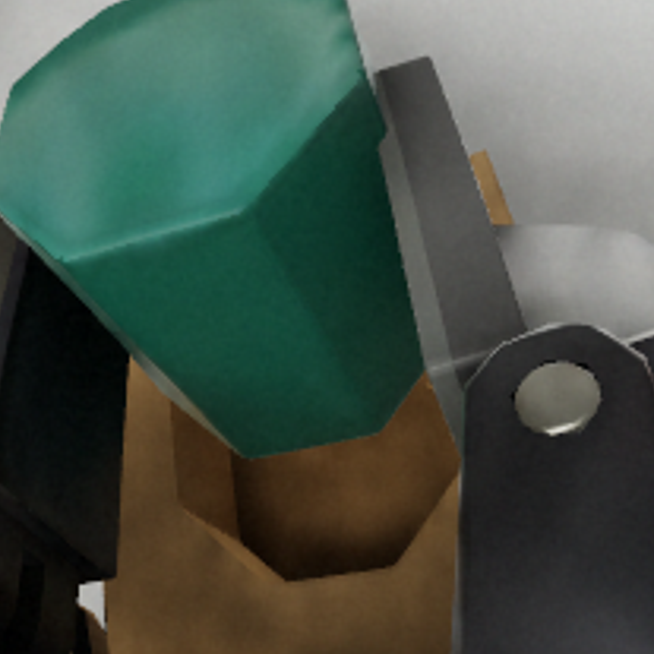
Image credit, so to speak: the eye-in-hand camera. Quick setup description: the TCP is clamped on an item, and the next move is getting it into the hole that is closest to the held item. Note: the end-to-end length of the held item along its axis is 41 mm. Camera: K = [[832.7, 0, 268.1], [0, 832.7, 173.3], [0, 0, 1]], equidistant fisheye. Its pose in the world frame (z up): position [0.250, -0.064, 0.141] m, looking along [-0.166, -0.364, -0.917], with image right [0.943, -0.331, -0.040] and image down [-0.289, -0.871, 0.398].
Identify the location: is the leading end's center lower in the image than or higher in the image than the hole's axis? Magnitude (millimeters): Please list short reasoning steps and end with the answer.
Leading end at (294, 319), hole at (303, 433)
Gap along the axis ≈ 11.9 mm
Pushed straight in, it lands at (319, 356)
Its miss has a component of 74.8 px toward the top of the picture
Scale that way ≈ 6.76 px/mm
Offset = 74.8 / 6.76 = 11.1 mm
Answer: higher, 11.1 mm
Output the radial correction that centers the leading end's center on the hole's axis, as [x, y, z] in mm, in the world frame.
[-3.9, -5.0, 9.4]
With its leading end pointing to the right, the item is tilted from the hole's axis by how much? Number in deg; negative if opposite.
3
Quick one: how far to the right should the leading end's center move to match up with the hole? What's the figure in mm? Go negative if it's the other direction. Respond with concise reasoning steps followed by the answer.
Leading end at (294, 319), hole at (303, 433)
Gap along the axis ≈ 11.9 mm
Pushed straight in, it lands at (319, 356)
Its miss has a component of 18.0 px to the right
Scale that way ≈ 7.19 px/mm
Offset = 18.0 / 7.19 = 2.5 mm
Answer: -2.5
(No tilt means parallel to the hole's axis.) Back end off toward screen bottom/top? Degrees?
Toward screen top, 7°
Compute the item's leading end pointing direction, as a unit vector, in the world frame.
[0.03, -0.93, -0.36]
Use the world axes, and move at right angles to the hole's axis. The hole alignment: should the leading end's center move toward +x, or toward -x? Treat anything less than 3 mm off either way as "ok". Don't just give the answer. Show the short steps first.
Move to the right ≈ -2.5 mm, along [0.99, -0.06, 0.11]
Move toward the bottom of the picture ≈ 11.1 mm, along [-0.13, -0.47, 0.87]
x: -2.5 × 0.99 + 11.1 × -0.13 = -3.9 mm
Answer: -x
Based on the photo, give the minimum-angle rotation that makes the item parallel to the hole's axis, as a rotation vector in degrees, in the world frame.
[7, 1, -2]
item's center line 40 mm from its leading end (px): (152, 87)
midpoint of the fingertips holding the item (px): (236, 191)
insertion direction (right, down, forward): [0.31, 0.58, 0.75]
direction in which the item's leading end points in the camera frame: [0.35, 0.66, 0.66]
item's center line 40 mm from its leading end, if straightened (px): (166, 118)
